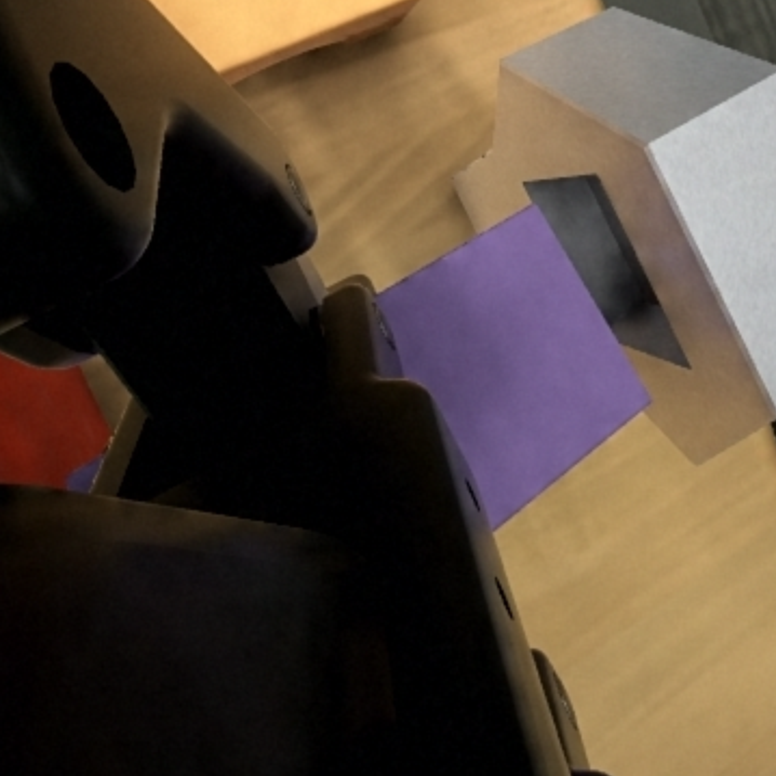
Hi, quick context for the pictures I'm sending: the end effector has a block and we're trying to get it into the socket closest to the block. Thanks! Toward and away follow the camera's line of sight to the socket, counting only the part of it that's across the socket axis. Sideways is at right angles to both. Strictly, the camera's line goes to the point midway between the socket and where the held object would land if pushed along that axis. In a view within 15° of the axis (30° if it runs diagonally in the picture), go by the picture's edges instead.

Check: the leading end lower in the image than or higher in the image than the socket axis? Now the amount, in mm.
Lower, 2.9 mm
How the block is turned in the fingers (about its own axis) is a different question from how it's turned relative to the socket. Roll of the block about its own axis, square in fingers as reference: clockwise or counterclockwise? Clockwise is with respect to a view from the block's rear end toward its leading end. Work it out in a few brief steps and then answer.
Across its leading end, its midline runs from (499, 224) to (601, 402)
Square in the fingers, that would run from (508, 222) to (589, 399)
So it's rolled about 14° counterclockwise
So: Counterclockwise
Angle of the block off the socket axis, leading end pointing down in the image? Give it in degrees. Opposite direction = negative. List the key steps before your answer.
Leading end at (549, 311)
20 mm back along its center line: (460, 371)
If it were straight, that would be at (456, 368)
The difference has a component of 4.2 px down in the image
At about 5.95 px/mm, that's 4.2 / 5.95 = 0.7 mm
Its rear end leans asin(0.7 / 20) = 2° that way, so its leading end points up in the image
So: -2
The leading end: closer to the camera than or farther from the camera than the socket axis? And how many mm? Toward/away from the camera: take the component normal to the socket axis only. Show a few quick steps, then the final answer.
Leading end at (549, 311), socket at (596, 264)
Gap along the axis ≈ 14.0 mm
Pushed straight in, it lands at (609, 274)
Its miss has a component of 5.4 px closer to the camera
Scale that way ≈ 1.81 px/mm
Offset = 5.4 / 1.81 = 3.0 mm
So: Closer, 3.0 mm
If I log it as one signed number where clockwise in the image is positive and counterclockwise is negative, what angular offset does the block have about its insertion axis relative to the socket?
-11°
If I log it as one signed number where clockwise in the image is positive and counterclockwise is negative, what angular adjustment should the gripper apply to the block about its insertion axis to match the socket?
11°
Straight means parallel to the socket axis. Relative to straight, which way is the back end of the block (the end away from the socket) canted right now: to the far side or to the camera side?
Camera side
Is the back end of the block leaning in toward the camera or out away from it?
toward
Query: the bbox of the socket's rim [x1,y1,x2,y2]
[521, 173, 692, 370]
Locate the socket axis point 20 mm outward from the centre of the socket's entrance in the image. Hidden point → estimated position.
(511, 316)
